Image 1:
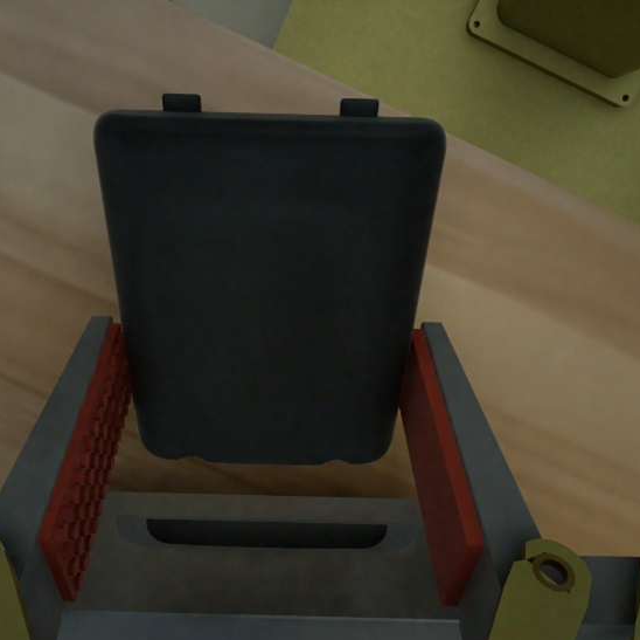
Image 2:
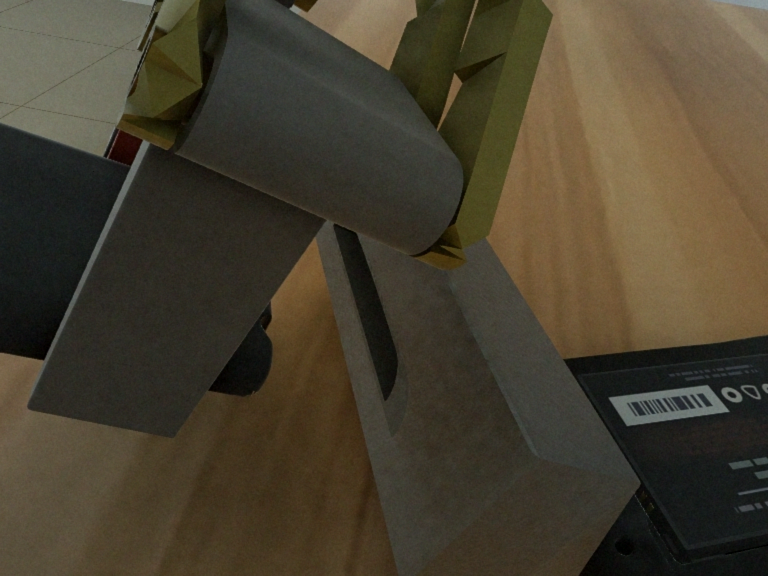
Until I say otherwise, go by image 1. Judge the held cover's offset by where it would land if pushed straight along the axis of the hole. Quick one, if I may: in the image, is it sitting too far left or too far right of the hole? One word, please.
left

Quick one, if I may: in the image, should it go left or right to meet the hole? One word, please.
right

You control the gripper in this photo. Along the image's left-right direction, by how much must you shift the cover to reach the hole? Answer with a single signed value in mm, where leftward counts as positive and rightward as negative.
-0.8 mm

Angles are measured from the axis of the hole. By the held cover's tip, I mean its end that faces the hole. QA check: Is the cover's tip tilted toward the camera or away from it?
The tip is tilted 4° toward the camera.

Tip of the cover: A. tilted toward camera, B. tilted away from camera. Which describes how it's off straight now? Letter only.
A

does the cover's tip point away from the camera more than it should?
no

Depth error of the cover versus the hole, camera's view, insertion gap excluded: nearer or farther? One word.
farther
